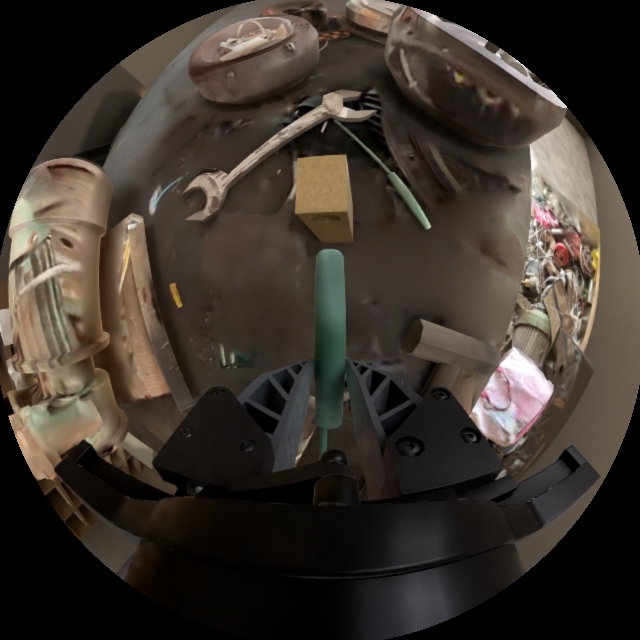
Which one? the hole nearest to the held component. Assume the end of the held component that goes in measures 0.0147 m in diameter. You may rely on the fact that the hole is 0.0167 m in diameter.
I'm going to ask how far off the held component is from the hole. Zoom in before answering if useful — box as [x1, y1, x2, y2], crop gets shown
[220, 130, 410, 320]
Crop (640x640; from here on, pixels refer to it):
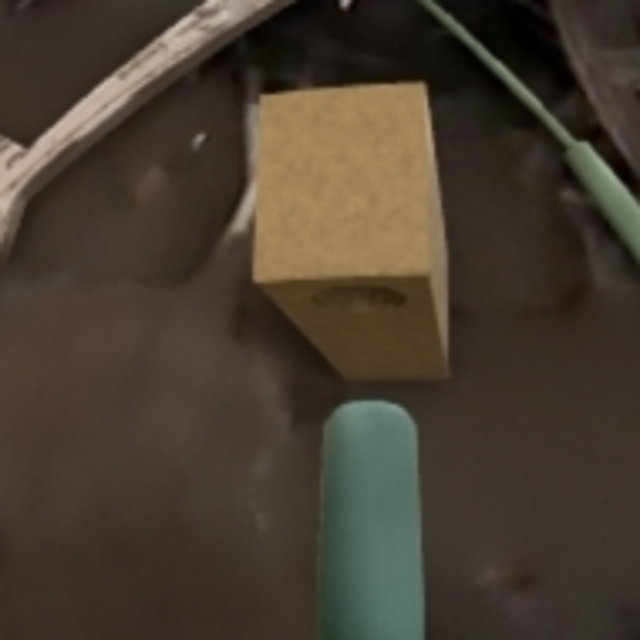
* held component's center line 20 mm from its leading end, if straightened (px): (368, 534)
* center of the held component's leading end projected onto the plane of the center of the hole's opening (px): (370, 270)
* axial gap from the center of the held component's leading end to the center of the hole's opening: 22 mm
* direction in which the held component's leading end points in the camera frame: [0.01, -1.00, -0.02]
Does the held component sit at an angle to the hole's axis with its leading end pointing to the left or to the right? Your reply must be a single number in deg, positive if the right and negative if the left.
0
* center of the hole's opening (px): (358, 299)
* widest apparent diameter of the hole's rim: 96 px
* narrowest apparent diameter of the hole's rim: 27 px
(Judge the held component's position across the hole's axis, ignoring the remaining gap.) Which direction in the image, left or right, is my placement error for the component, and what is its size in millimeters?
Right, 2 mm
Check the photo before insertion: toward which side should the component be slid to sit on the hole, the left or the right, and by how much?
The left, 2 mm
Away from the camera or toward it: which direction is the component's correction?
Away from the camera.
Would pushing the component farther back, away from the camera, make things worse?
No
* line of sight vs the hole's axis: 73°
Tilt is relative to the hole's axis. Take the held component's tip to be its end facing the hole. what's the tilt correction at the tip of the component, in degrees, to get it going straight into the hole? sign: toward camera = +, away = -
+8°
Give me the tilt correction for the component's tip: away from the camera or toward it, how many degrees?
Toward the camera, 8°
